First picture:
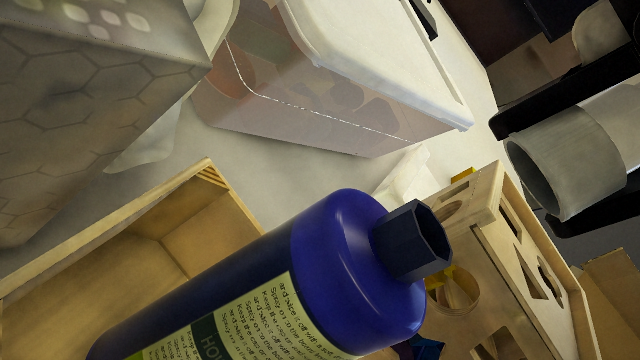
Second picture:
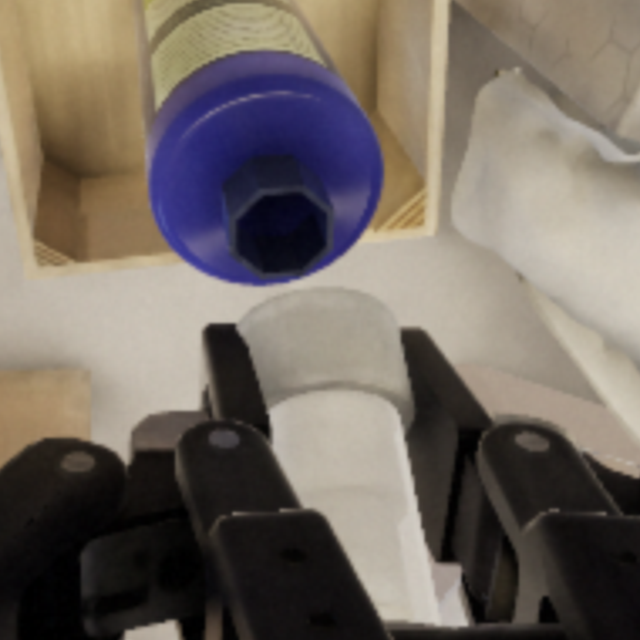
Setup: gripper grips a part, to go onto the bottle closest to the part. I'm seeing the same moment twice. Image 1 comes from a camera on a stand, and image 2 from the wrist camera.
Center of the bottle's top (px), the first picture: (432, 231)
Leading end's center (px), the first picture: (531, 178)
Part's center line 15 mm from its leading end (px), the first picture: (583, 148)
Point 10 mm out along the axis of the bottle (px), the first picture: (462, 216)
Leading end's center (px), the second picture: (314, 336)
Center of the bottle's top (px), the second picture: (282, 233)
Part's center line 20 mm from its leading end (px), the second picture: (330, 443)
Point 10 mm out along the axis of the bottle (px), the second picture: (291, 260)
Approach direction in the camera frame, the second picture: [-0.03, -0.47, 0.88]
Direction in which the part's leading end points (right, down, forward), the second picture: [0.00, -0.74, 0.68]
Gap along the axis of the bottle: 31.1 mm
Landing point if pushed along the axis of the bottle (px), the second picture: (283, 242)
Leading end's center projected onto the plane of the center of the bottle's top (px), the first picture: (433, 227)

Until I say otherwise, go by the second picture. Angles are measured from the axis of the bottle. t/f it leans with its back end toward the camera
false

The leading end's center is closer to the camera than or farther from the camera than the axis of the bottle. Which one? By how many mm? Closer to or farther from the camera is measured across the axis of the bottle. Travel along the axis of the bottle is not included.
2.1 mm farther

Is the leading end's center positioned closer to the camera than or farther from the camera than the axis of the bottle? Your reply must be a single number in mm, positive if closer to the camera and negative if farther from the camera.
-2.1

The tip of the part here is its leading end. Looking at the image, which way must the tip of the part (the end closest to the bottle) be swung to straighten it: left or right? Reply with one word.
left
